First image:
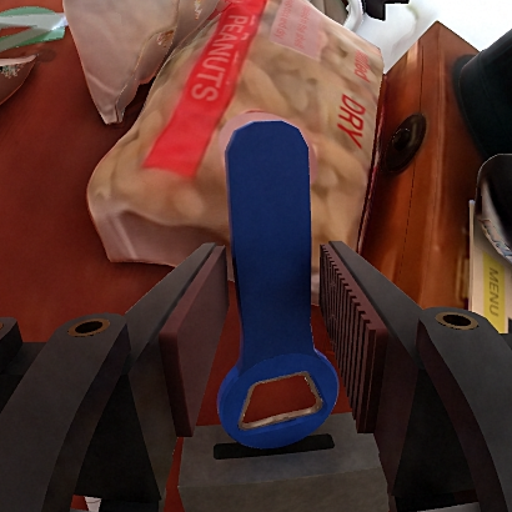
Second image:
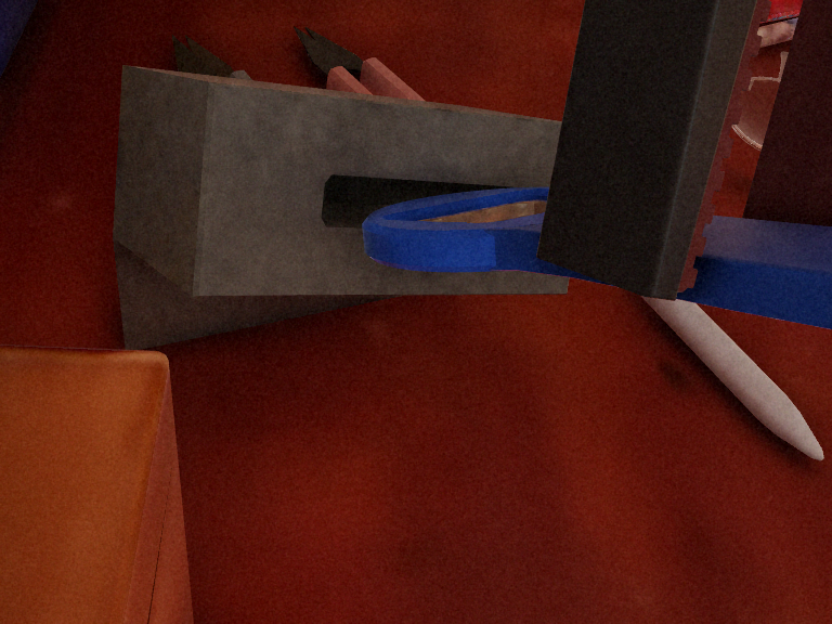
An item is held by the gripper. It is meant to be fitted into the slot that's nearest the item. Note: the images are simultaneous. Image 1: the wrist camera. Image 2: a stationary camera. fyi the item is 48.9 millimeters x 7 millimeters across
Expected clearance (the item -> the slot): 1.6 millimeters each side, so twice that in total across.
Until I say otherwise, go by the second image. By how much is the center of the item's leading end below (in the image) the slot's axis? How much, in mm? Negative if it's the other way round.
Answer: 2.4
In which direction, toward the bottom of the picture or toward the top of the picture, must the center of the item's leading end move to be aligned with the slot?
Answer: up
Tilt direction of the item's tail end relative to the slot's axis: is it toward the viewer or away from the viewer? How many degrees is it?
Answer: 0°
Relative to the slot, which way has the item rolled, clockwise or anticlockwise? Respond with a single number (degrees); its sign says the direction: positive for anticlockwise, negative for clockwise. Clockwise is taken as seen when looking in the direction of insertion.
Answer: 11
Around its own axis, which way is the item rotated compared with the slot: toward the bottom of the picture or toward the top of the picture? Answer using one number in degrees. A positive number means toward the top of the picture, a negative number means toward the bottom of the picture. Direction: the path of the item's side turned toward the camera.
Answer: -11
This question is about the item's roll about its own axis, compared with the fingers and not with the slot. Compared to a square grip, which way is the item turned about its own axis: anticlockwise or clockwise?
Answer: anticlockwise
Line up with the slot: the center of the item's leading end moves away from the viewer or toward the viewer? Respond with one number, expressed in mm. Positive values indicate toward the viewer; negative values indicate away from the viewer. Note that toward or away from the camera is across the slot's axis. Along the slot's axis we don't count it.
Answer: -3.2
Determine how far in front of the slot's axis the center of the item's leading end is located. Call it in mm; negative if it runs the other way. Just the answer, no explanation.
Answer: 3.2
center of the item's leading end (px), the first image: (281, 442)
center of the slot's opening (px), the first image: (273, 447)
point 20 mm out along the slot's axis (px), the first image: (272, 409)
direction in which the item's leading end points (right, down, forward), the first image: [0.04, 0.86, 0.50]
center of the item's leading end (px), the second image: (422, 214)
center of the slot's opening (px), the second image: (436, 206)
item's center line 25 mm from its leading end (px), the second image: (497, 225)
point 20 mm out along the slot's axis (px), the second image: (492, 224)
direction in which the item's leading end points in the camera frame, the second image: [-0.55, -0.16, 0.82]
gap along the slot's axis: 0.8 mm
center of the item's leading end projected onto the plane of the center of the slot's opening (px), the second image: (419, 213)
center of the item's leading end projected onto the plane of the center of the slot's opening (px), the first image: (281, 443)
